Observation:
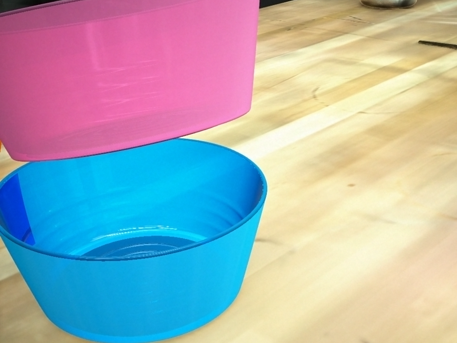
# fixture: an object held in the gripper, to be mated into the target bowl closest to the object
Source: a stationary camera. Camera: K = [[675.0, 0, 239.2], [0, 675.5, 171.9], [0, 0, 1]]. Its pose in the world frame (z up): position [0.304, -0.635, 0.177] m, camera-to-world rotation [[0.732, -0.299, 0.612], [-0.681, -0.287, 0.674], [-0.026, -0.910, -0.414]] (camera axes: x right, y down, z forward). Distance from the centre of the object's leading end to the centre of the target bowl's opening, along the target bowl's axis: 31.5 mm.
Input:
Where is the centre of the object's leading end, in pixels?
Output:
x=134, y=134

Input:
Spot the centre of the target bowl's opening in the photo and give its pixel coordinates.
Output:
x=131, y=187

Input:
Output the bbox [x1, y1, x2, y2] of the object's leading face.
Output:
[13, 109, 250, 165]

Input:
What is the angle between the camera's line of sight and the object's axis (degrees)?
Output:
84

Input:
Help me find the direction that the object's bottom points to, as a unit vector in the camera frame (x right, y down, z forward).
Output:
[0.19, 0.96, 0.19]

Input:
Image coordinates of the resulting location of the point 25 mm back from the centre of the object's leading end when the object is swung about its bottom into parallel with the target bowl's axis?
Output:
x=128, y=73

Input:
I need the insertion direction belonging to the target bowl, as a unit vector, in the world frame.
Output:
[0.00, 0.00, -1.00]

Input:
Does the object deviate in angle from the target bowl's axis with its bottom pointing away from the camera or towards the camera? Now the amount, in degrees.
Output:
14 deg towards

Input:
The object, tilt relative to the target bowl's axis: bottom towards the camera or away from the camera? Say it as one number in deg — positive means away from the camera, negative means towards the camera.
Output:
-14

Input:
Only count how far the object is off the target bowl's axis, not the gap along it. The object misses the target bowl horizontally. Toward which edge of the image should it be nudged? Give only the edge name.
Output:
left

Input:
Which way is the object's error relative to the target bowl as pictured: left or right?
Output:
Right

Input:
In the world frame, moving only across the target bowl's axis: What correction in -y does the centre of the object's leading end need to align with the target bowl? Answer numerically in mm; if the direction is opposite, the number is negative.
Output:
-17

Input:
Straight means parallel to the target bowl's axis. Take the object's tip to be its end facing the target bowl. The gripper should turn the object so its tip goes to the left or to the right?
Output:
So the tip goes to the left.

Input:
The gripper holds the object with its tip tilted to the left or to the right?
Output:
The tip is tilted to the right.

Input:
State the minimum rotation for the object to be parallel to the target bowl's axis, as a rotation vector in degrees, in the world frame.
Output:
[16, -2, 0]

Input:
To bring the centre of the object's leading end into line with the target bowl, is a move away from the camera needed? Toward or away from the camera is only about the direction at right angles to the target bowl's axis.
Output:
yes

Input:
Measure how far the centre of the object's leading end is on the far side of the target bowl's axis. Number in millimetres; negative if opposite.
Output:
-18

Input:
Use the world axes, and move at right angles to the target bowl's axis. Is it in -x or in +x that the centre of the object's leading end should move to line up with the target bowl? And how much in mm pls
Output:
7 mm +x
